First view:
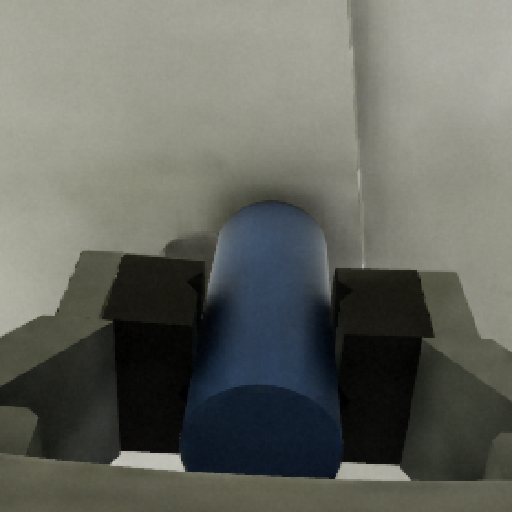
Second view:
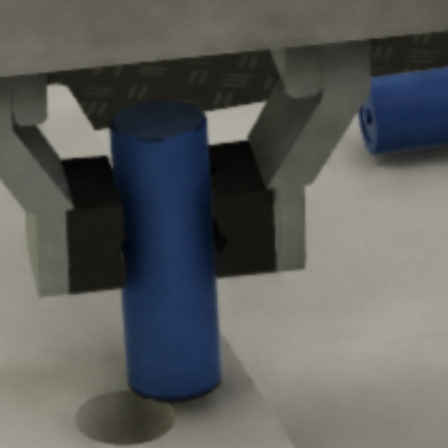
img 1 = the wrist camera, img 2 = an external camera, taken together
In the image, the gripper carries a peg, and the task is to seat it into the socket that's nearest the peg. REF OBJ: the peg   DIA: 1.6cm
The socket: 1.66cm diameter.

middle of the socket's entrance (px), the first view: (206, 282)
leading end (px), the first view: (271, 250)
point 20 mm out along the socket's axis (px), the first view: (195, 360)
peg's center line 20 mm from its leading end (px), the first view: (268, 316)
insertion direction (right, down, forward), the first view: [-0.05, -0.37, 0.93]
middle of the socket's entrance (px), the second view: (125, 417)
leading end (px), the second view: (174, 381)
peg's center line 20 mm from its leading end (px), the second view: (167, 275)
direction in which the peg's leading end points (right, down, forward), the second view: [0.09, 0.91, 0.40]
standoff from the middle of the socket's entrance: 2 mm
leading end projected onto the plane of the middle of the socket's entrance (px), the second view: (175, 389)
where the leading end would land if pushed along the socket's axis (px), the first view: (271, 245)
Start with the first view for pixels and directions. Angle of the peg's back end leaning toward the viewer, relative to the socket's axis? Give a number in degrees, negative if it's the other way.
+4.4
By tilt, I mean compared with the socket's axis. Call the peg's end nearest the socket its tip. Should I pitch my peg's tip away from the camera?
No.
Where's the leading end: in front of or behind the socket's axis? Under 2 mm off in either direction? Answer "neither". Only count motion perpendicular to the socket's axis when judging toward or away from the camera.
in front
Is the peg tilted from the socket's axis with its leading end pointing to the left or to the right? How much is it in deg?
1.4° right
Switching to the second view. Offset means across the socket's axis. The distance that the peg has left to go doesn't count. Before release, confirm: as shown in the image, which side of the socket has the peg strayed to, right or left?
Right
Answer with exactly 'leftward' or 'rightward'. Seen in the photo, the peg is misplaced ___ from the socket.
rightward
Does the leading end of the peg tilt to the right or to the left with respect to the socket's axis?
right
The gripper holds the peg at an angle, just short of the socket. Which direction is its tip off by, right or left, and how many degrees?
Right, 1.8 degrees
